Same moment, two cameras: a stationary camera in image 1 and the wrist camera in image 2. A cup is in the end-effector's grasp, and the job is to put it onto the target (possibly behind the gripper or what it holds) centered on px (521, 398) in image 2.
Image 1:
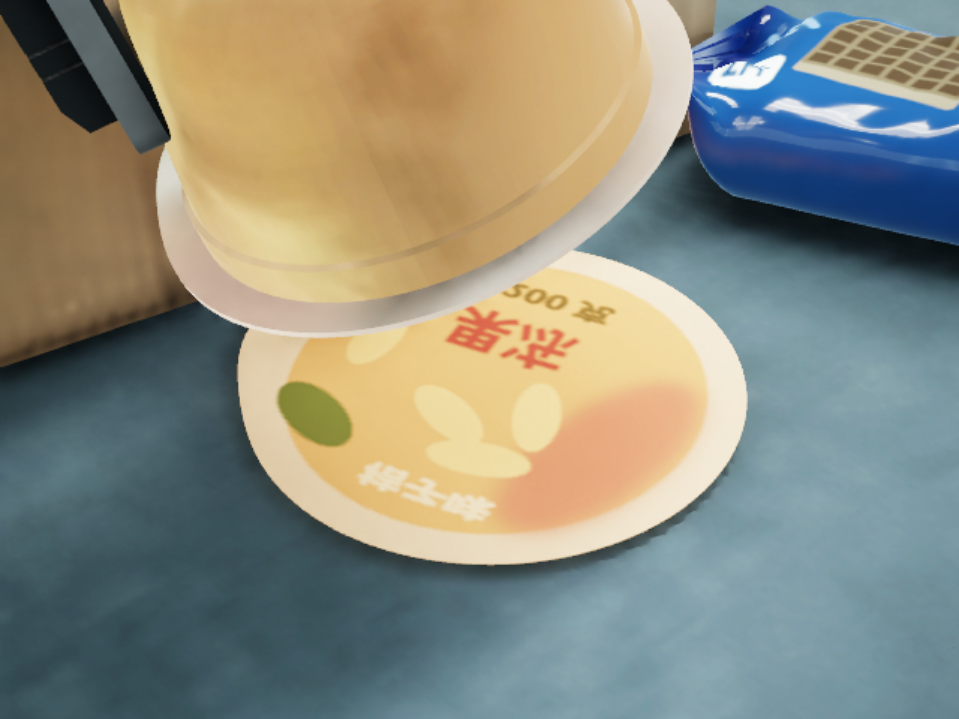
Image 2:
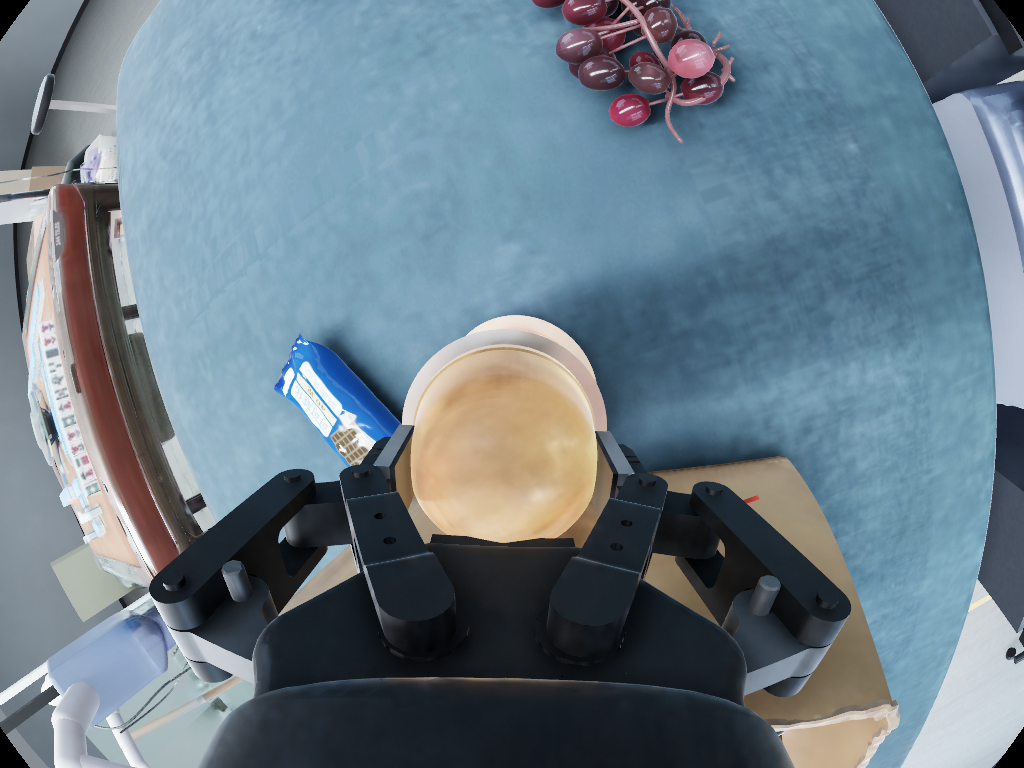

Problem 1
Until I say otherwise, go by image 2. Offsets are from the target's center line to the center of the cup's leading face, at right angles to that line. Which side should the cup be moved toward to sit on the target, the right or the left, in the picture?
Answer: left
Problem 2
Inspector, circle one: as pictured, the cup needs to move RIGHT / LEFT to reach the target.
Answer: Left
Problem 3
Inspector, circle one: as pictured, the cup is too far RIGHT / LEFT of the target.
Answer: Right
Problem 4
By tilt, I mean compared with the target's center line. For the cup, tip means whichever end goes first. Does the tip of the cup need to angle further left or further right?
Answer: Further right
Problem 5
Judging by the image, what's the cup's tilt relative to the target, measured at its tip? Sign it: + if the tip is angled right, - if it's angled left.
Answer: -19°
